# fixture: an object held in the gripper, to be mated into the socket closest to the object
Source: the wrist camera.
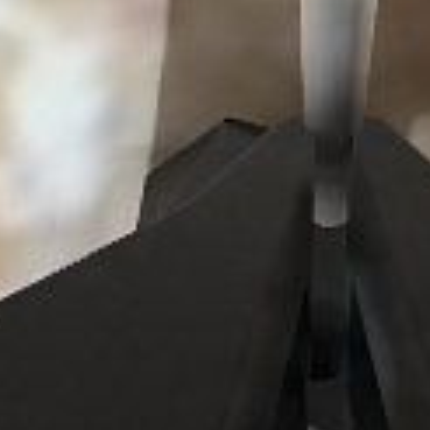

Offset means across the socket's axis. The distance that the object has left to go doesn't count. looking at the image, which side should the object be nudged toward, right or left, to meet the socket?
right
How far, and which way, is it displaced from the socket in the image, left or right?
1 mm left
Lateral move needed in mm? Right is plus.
1 mm
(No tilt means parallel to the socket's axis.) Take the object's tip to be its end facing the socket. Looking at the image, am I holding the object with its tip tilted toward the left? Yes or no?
No
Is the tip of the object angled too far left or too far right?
Too far right
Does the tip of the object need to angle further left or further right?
Further left
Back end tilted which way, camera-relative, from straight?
Toward the camera.
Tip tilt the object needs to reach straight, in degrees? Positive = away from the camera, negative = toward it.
-4°
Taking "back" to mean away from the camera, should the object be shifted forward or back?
forward
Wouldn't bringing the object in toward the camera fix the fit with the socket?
Yes
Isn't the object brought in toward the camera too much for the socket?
No
